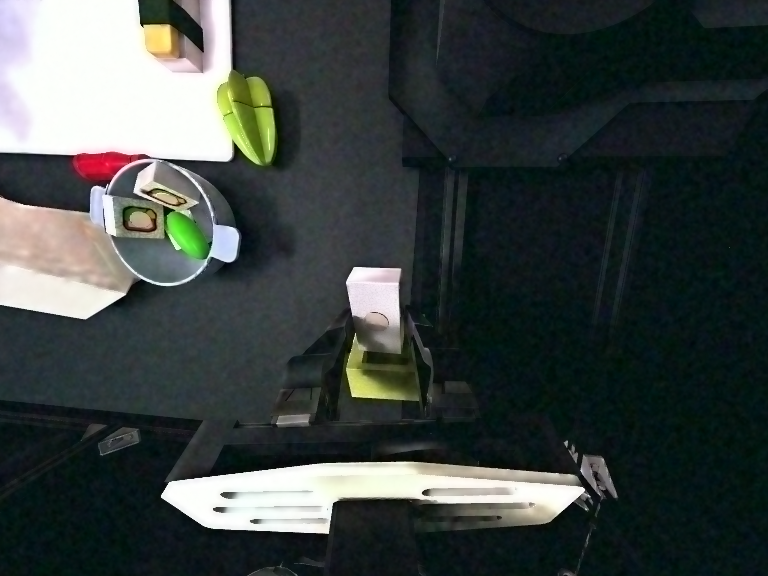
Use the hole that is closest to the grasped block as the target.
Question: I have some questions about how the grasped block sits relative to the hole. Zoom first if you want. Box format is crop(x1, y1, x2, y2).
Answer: crop(290, 240, 450, 400)
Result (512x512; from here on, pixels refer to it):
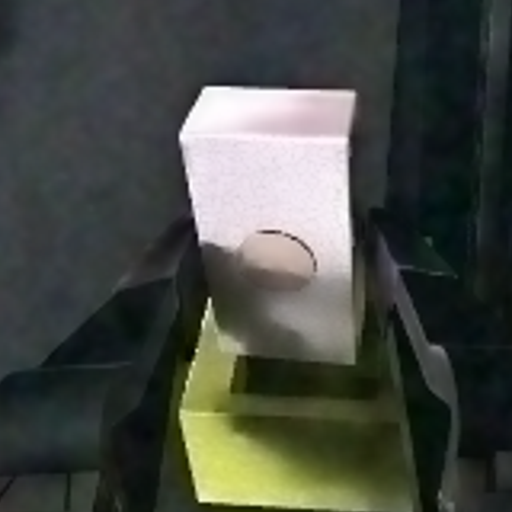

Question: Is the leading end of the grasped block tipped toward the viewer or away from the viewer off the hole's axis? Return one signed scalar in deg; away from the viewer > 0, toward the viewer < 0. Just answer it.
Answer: 0.2
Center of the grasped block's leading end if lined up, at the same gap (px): (306, 359)
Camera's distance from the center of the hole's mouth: 20.1 cm
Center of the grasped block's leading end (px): (294, 331)

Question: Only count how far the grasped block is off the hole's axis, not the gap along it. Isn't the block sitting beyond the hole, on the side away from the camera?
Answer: Yes

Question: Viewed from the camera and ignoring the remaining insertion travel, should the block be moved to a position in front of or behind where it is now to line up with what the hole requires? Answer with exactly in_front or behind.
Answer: in_front
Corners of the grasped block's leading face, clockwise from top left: (237, 298), (365, 308), (357, 367), (219, 354)
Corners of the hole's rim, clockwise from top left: (241, 329), (379, 334), (378, 400), (228, 394)
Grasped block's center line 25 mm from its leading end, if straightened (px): (288, 262)

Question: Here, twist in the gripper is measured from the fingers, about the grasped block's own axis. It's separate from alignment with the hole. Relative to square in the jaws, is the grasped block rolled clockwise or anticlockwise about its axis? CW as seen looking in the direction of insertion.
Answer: Clockwise

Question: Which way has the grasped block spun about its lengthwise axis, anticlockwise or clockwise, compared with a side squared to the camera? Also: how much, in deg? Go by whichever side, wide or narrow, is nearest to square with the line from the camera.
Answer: 14.6 degrees clockwise
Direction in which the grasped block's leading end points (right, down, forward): [0.07, 0.82, 0.57]
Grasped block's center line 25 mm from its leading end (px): (287, 262)

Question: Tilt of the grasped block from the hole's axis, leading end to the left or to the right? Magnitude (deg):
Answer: 1.1 degrees right

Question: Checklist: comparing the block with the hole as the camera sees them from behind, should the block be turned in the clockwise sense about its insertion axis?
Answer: No

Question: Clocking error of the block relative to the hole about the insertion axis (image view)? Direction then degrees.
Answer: CW 4.4 deg
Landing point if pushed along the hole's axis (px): (294, 334)
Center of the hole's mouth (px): (306, 363)
